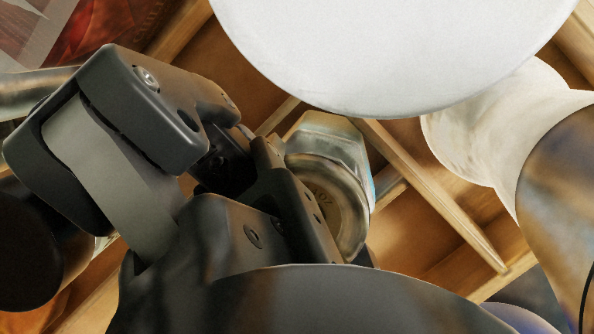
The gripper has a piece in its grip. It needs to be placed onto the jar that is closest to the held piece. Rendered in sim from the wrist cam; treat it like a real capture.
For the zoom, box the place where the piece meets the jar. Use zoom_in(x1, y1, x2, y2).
zoom_in(200, 100, 400, 300)
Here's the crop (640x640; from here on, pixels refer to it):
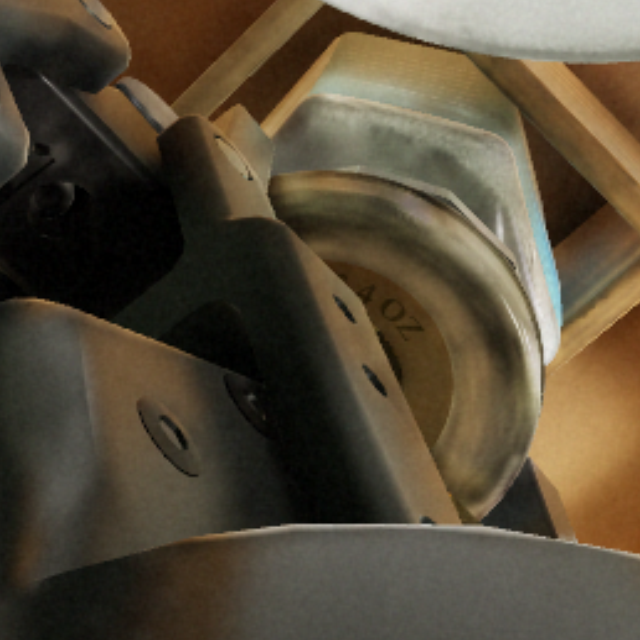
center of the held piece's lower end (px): [332, 367]
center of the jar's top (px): [356, 343]
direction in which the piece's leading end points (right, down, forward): [0.13, -0.33, 0.94]
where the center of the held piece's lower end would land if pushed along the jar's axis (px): [340, 340]
